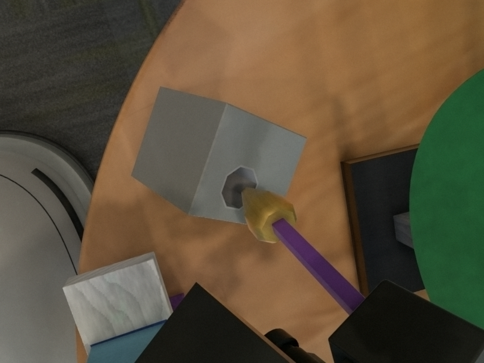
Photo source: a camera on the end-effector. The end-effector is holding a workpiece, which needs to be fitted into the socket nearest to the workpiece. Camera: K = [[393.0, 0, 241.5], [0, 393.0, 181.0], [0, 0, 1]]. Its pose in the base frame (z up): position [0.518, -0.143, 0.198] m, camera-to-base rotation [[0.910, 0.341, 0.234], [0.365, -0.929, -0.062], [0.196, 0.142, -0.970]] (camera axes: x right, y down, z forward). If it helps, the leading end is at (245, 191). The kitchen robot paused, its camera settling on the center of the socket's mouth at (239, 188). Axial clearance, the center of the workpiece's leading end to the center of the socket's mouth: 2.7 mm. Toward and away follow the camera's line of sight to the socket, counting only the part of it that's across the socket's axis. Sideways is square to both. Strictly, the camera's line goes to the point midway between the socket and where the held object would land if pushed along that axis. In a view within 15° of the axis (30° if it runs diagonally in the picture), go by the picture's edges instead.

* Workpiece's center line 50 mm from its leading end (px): (341, 290)
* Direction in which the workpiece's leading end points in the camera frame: [-0.41, -0.41, 0.81]
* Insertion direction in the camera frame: [-0.62, -0.29, 0.73]
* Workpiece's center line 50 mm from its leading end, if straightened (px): (381, 258)
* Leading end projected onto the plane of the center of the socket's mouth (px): (240, 189)

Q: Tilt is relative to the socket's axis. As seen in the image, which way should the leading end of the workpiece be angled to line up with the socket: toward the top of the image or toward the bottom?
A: bottom

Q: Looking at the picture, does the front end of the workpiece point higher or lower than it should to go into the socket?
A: higher

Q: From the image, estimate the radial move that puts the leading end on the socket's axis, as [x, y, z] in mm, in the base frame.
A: [-0.4, 0.2, 0.3]

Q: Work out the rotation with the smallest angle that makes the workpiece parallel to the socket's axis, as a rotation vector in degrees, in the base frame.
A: [-9, 10, 5]

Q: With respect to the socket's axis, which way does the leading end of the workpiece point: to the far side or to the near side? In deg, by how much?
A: Far side, 9°
